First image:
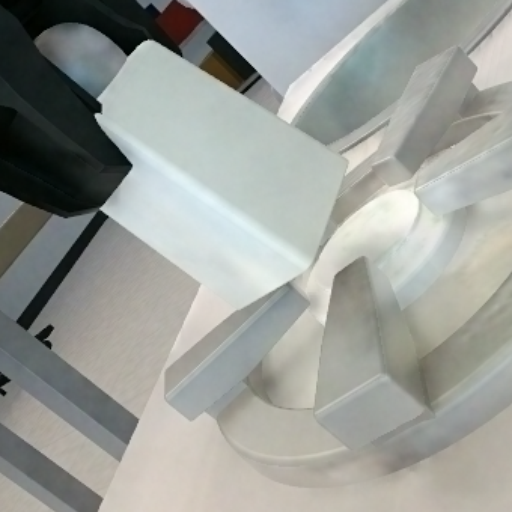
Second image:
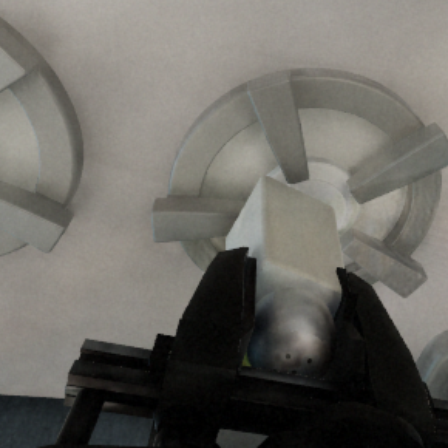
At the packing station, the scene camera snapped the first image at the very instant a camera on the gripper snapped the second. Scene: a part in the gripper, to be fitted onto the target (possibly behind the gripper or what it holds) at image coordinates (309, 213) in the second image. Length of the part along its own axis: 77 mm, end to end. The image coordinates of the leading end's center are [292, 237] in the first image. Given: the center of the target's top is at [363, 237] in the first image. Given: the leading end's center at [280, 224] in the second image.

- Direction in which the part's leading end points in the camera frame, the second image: [-0.08, -0.33, 0.94]
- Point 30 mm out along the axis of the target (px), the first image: [287, 163]
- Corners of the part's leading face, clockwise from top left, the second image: [262, 172], [336, 208], [296, 271], [224, 240]

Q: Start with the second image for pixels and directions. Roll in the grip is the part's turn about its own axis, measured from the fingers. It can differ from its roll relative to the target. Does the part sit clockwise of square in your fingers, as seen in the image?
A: Yes

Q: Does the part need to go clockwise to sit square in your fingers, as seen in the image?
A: No

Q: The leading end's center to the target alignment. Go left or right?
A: Right

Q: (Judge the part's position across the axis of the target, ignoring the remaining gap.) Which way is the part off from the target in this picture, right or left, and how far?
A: Left, 13.7 mm
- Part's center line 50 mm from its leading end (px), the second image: [285, 301]
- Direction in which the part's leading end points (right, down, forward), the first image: [0.82, 0.54, 0.18]

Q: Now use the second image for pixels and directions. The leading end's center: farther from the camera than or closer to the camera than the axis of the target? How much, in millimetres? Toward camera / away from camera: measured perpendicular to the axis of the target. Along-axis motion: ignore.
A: Closer, 10.5 mm

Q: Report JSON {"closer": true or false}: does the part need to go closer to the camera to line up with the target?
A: {"closer": false}
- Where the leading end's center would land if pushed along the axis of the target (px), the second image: [278, 199]
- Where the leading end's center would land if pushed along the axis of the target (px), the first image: [341, 284]
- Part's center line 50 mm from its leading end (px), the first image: [124, 124]

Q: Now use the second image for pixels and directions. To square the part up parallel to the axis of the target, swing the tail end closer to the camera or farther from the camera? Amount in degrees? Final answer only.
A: Farther, 9°

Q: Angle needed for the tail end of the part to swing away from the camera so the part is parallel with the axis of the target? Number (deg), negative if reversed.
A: +9
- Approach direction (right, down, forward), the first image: [0.72, 0.65, 0.23]
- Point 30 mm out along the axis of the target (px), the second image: [318, 257]

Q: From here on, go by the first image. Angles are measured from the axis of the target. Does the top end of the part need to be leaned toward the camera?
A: Yes
